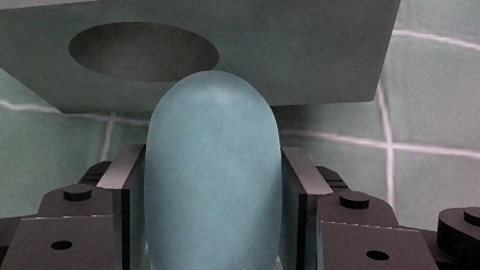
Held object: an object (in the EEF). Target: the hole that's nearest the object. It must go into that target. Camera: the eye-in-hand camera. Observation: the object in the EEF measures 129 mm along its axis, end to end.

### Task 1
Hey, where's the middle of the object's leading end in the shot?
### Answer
(212, 74)
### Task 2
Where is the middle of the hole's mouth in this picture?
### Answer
(144, 56)
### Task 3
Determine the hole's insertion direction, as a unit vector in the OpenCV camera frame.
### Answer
[0.04, -0.93, 0.37]
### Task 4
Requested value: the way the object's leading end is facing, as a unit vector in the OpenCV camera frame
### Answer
[0.02, -0.93, 0.36]
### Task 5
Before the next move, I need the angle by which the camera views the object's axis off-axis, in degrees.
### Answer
68.2 deg
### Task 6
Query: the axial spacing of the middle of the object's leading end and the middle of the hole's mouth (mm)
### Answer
3.2 mm
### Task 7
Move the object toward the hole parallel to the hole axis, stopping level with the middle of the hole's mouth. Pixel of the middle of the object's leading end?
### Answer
(212, 62)
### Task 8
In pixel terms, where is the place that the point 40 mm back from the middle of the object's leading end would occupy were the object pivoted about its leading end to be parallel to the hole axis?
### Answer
(210, 242)
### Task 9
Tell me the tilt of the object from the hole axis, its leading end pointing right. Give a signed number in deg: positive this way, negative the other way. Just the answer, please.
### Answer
-0.9
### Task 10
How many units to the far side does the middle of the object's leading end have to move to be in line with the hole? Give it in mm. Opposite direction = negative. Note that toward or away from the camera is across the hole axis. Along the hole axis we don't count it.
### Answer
-2.1
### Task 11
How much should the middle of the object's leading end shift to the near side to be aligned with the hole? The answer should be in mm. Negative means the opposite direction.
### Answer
2.1
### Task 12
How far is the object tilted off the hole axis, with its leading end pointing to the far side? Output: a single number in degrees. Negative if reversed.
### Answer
-0.6
